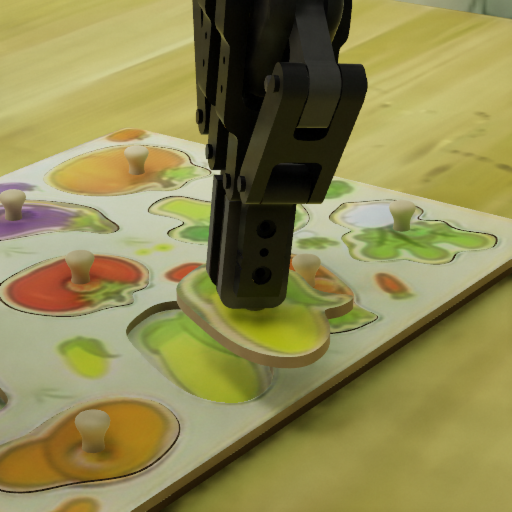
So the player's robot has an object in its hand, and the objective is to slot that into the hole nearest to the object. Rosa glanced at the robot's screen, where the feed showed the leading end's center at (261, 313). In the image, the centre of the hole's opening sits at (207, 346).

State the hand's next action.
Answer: Shift the object 18.2 mm left and 15.7 mm farther from the camera. Then slide it straight in.
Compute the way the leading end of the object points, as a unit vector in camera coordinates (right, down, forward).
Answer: [0.01, 0.92, 0.38]
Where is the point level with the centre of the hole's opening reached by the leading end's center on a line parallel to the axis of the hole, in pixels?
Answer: (260, 367)
